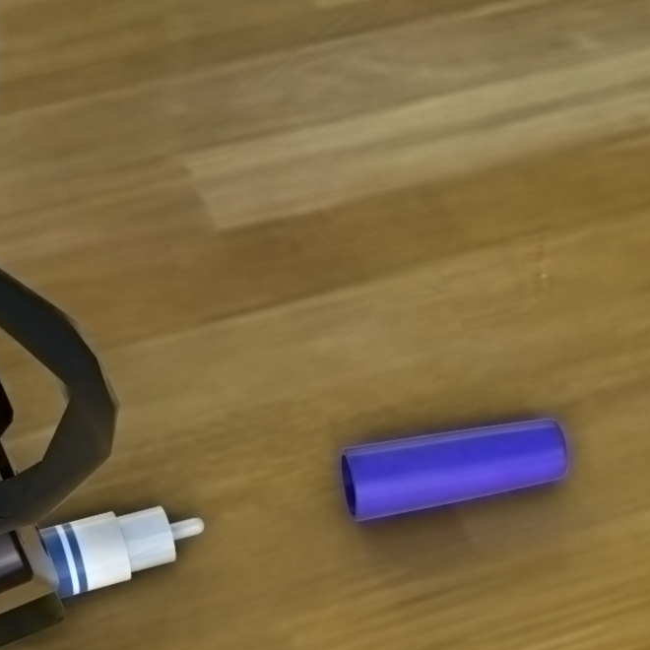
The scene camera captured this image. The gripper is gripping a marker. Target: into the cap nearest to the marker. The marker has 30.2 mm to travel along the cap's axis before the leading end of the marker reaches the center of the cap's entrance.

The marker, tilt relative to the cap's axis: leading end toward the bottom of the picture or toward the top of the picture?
up
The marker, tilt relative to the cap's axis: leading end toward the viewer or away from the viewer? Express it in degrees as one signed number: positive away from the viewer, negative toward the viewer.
+5.8
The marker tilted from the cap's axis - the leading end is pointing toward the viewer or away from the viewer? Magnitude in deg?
away, 5.8 deg
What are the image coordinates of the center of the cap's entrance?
[348, 485]
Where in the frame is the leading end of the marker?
[204, 523]
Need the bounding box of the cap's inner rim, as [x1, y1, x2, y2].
[341, 454, 356, 515]
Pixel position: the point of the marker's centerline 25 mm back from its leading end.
[83, 556]
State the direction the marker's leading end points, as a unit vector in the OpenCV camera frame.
[0.93, -0.26, 0.26]
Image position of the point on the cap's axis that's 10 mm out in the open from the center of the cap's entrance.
[300, 493]
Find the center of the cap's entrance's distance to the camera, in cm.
39.9 cm
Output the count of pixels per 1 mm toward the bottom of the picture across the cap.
4.9
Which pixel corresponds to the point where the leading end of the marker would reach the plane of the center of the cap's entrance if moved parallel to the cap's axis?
[350, 497]
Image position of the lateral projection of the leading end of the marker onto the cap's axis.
[202, 511]
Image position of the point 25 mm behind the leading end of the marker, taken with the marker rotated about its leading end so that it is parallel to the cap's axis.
[80, 545]
